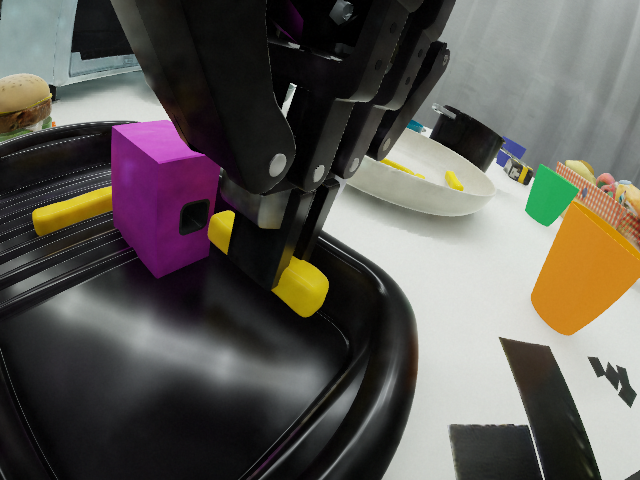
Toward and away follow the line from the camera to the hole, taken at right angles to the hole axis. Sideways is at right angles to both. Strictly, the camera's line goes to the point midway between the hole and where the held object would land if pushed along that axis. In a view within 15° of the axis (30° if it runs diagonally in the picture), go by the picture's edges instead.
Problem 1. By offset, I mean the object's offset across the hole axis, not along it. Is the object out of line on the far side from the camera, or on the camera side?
On the far side from the camera, 1.0 mm.
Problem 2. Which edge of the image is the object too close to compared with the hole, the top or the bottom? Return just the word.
top
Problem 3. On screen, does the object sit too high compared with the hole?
Yes
